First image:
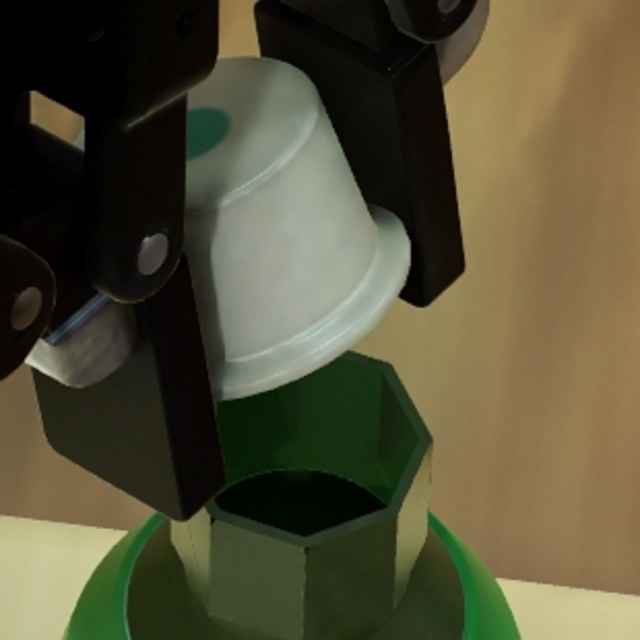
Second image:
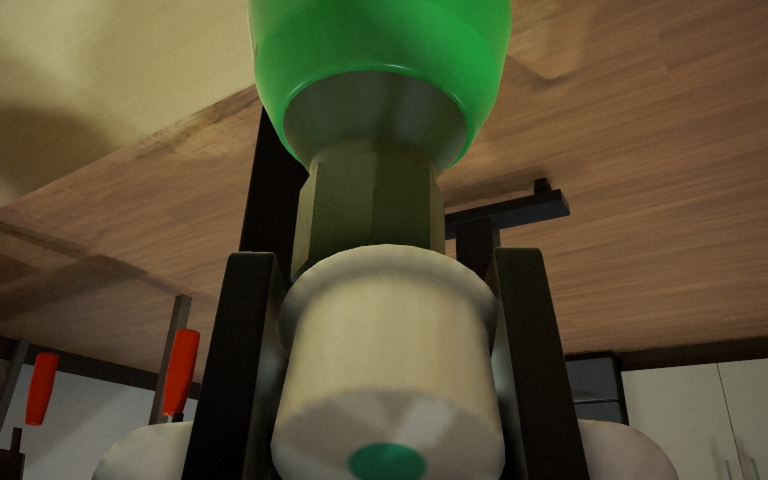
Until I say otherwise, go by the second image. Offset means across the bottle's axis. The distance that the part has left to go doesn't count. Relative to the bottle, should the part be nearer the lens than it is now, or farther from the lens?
Farther

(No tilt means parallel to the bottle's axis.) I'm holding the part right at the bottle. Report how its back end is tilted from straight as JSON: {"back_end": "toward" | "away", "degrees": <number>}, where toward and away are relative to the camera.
{"back_end": "toward", "degrees": 27.4}

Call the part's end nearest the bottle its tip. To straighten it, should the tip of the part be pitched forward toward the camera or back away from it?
The tip should be pitched forward toward the camera.

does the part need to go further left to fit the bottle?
yes
